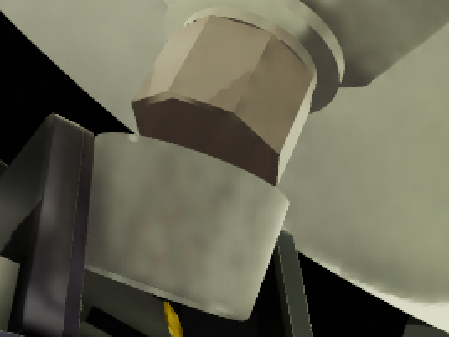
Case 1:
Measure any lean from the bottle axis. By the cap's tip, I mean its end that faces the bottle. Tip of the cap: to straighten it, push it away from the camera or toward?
Away
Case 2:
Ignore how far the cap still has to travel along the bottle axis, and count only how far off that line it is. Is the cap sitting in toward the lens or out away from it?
out
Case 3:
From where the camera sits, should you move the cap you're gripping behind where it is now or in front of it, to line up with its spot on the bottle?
In front
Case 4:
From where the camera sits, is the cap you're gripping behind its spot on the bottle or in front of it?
Behind
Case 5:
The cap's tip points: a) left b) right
a
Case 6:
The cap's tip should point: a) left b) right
b
